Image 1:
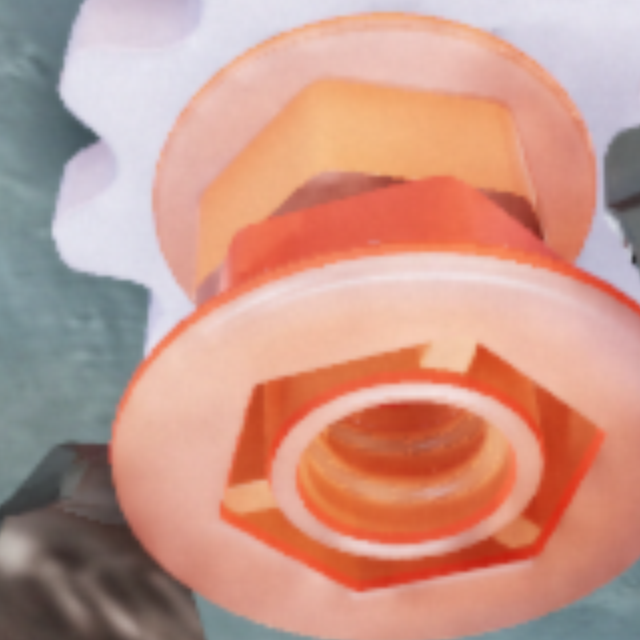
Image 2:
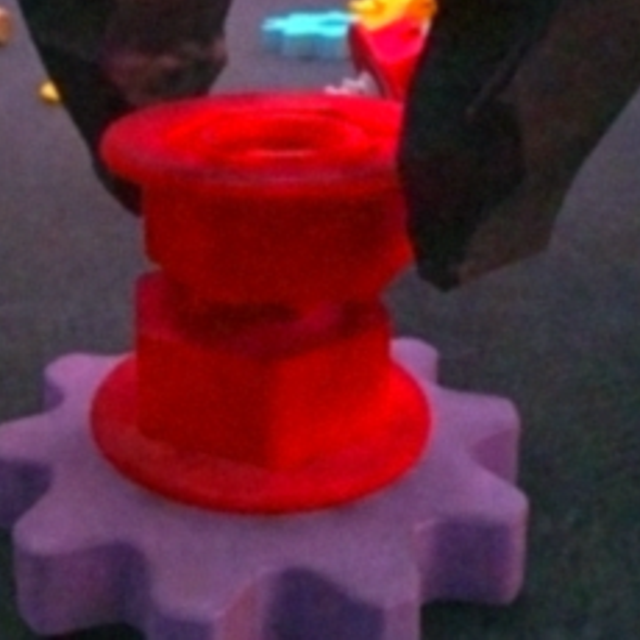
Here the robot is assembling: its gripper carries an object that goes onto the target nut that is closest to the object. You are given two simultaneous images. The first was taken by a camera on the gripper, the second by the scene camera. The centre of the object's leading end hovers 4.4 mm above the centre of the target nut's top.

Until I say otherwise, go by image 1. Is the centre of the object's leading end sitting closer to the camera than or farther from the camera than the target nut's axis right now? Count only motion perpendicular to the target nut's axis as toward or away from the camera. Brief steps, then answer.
Image 1: leading end at [391, 334], target nut at [384, 315]
Image 2: leading end at [281, 252], target nut at [258, 296]
Let g be the gap along the axis, d the offset away from image 1's camera, and s the offset to the right in image 1
s ≈ 0.3 mm
In image 1 it looks 1.3 mm out along the axis: 0.69 g + 0.73 d = 1.3
In image 2 it looks 4.3 mm out along the axis: 0.91 g - 0.16 d - 0.38 s = 4.3
Solving: g = 4.4 mm, d = -2.4 mm
So: Closer

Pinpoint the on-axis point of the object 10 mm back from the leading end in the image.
[403, 448]

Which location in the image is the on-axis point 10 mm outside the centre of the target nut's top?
[395, 421]

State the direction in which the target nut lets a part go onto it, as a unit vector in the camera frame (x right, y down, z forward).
[-0.01, -0.66, 0.75]

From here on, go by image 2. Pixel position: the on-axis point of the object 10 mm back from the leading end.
[281, 155]

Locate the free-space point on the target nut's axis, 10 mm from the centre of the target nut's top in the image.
[257, 201]

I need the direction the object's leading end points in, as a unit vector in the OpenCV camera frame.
[0.02, 0.97, 0.25]

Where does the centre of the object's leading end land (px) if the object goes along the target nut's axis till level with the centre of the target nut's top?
[281, 293]

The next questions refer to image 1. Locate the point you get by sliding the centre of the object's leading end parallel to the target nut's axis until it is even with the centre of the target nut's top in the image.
[386, 290]

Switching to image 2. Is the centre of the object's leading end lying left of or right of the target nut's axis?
Right

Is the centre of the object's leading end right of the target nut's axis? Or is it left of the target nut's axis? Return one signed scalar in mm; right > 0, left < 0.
2.3
